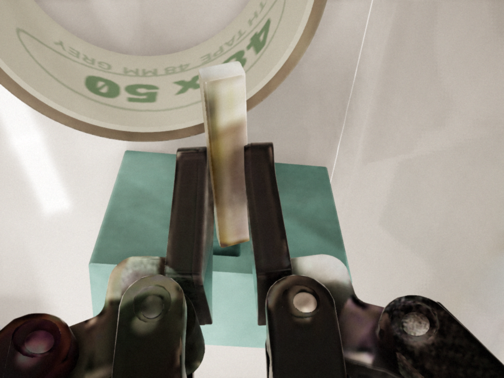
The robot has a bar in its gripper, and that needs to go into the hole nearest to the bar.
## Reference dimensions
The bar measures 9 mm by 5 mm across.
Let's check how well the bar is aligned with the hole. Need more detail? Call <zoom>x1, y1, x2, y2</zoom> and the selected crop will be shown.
<zoom>150, 100, 340, 290</zoom>
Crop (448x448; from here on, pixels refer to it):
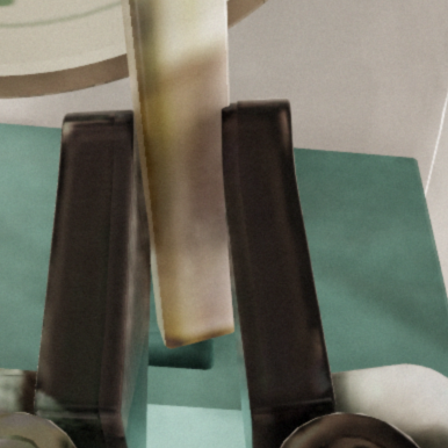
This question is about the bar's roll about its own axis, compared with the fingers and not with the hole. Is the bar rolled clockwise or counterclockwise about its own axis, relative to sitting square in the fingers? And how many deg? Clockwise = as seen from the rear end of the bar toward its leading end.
Counterclockwise, 15 deg
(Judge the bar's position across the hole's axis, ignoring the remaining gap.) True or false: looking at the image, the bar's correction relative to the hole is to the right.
False
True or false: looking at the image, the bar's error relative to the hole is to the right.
True
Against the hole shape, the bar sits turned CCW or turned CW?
CCW
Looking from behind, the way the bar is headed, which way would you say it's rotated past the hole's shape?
Counterclockwise.
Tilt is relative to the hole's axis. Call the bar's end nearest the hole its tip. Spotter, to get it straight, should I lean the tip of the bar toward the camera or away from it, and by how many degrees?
Toward the camera, 14°
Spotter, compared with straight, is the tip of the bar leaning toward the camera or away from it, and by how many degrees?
Away from the camera, 14°
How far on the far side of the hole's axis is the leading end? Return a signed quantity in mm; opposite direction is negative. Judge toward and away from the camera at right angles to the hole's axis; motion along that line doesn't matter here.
-2.6
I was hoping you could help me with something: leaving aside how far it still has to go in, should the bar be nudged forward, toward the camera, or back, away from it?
back
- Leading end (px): (197, 326)
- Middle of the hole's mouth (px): (173, 350)
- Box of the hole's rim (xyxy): [130, 330, 214, 370]
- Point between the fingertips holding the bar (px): (180, 161)
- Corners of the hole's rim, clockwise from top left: (133, 330), (214, 336), (214, 370), (130, 364)
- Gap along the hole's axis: 6.7 mm
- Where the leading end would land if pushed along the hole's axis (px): (192, 367)
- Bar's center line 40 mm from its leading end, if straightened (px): (232, 33)
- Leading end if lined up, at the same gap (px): (177, 309)
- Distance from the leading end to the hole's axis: 3.7 mm
